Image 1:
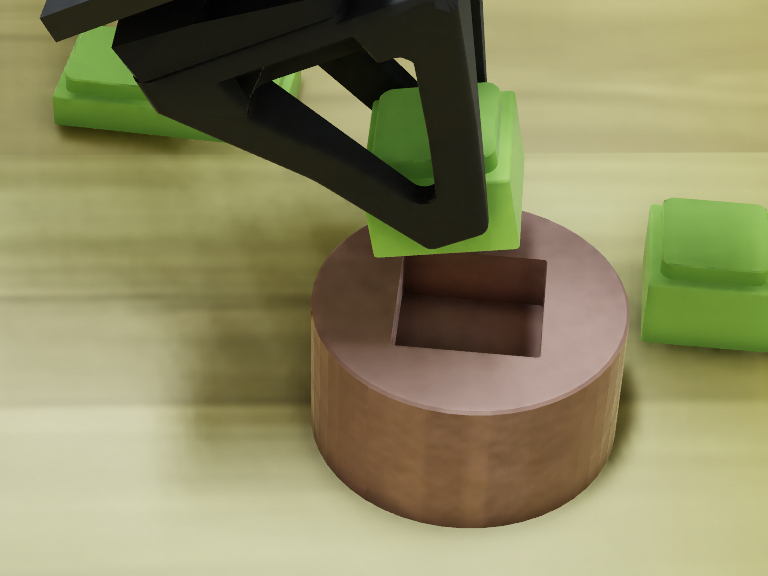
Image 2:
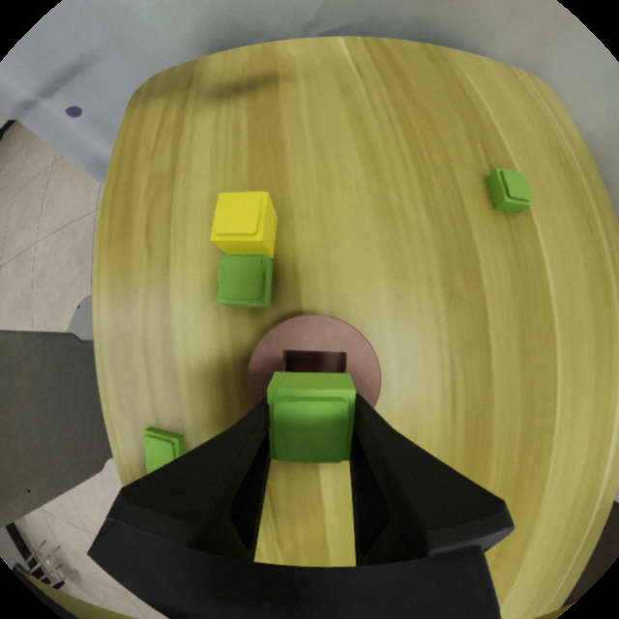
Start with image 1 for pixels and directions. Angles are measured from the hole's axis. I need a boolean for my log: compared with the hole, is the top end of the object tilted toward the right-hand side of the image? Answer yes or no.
no
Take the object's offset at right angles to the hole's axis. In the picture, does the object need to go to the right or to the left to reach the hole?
It needs to go to the right.
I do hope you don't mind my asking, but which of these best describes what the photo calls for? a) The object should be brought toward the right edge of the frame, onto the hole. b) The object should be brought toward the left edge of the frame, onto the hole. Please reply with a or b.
a
